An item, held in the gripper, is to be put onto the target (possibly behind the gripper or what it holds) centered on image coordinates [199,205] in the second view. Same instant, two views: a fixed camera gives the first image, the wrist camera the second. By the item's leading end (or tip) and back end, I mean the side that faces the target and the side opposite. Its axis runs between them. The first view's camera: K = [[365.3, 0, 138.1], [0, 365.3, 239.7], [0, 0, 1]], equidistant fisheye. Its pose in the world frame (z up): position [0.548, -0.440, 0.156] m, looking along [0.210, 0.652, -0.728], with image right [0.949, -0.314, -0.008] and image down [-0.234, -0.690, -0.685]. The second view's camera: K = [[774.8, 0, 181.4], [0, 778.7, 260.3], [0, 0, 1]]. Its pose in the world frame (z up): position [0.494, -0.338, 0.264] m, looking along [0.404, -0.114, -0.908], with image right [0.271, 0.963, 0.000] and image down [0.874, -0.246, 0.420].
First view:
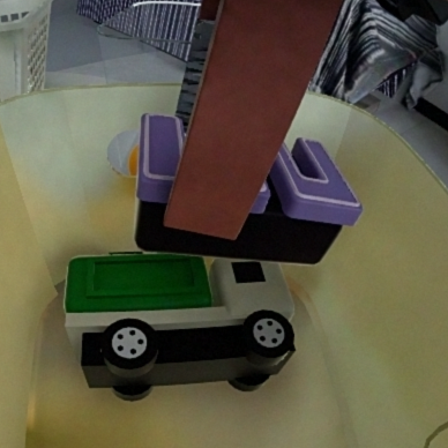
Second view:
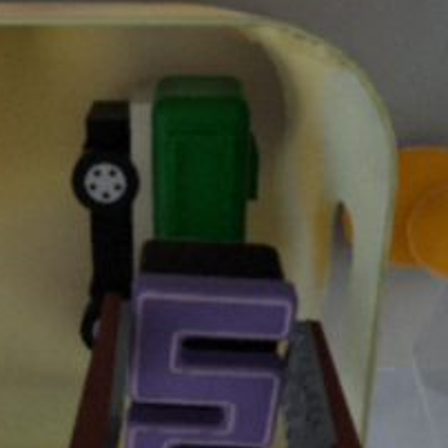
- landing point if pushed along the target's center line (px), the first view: [215, 270]
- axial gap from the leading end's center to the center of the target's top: 26.3 mm
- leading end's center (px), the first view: [225, 223]
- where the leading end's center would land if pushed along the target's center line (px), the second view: [198, 291]
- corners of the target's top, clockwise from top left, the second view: [166, 133], [234, 133], [229, 272], [166, 272]
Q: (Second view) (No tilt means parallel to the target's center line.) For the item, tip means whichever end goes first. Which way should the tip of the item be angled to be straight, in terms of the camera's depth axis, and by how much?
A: Away from the camera, 7°
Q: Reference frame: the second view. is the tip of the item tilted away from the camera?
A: no
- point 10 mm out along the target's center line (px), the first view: [143, 257]
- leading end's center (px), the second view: [200, 332]
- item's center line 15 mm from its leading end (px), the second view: [202, 365]
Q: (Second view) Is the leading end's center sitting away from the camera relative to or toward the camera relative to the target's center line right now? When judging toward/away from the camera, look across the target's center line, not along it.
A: away
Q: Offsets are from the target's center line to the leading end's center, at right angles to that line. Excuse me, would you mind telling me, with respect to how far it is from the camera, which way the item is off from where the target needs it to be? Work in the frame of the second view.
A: Too far from the camera
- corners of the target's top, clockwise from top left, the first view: [87, 256], [195, 252], [202, 292], [84, 296]
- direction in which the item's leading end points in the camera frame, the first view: [-0.10, 0.70, 0.71]
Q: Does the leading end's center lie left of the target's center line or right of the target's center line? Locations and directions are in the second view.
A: left
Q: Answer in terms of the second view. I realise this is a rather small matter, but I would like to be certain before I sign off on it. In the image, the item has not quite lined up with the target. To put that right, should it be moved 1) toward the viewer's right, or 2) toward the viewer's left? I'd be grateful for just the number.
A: 1
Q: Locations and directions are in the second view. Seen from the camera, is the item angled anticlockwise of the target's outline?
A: No
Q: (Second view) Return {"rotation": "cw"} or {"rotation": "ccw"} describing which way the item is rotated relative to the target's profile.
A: {"rotation": "cw"}
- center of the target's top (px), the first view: [143, 273]
